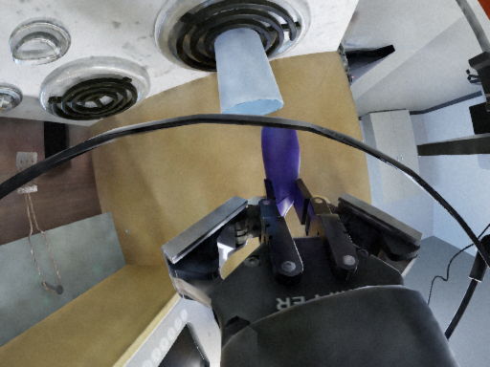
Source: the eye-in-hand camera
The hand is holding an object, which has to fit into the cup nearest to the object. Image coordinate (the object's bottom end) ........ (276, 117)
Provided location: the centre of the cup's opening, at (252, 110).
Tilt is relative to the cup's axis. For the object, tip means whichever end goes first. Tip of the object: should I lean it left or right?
Left.

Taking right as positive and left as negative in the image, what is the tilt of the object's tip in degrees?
6°

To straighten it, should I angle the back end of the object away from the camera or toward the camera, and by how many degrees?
Away from the camera, 4 degrees

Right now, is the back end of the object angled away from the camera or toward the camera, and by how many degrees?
Toward the camera, 4 degrees

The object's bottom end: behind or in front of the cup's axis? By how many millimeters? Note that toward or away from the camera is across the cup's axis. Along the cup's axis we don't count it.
Unclear from this view: probably between 13 mm behind and 26 mm behind. I'd look again from closer, or from another side.

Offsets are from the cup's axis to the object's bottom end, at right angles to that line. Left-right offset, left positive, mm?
-18 mm
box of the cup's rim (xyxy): [222, 99, 282, 119]
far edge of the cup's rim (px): (255, 116)
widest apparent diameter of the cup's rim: 61 px
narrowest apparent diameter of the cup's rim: 16 px
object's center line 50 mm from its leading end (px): (282, 176)
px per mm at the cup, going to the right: 1.3
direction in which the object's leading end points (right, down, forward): [-0.07, -1.00, -0.02]
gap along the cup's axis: 5 mm
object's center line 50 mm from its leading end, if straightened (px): (288, 175)
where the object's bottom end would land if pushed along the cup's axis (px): (275, 111)
